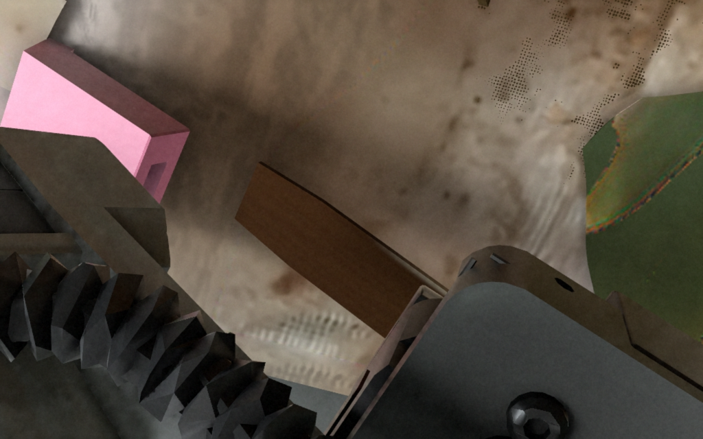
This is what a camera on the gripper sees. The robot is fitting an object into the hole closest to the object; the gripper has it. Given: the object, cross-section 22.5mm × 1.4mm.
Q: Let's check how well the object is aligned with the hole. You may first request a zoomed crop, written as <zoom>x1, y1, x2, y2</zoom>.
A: <zoom>30, 0, 460, 430</zoom>
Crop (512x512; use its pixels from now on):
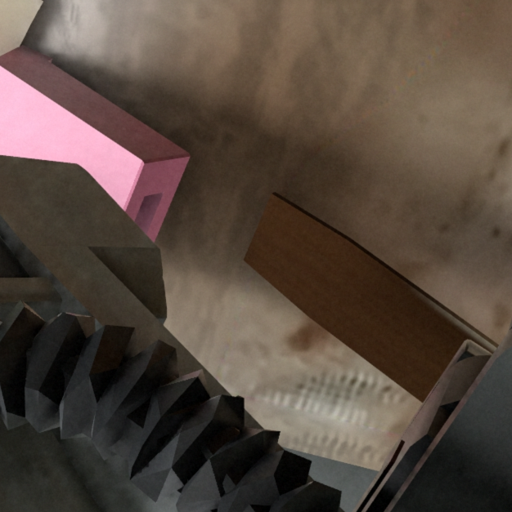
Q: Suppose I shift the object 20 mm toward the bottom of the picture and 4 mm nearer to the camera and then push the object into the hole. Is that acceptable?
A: No. Swing the object's rear end 2.8° toward the top of the picture, pivoting on its leading end. Roll it 9.8° clockwise, as seen from its rear end. Then make that move, and guide it straight in.
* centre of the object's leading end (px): [258, 226]
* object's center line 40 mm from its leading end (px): [401, 332]
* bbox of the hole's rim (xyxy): [101, 192, 163, 302]
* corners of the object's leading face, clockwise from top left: [271, 193], [275, 191], [246, 258], [243, 260]
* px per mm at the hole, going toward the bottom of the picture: 4.6
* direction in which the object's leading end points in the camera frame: [-0.79, -0.57, 0.22]
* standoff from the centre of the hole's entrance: 20 mm
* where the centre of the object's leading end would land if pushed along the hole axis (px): [190, 181]
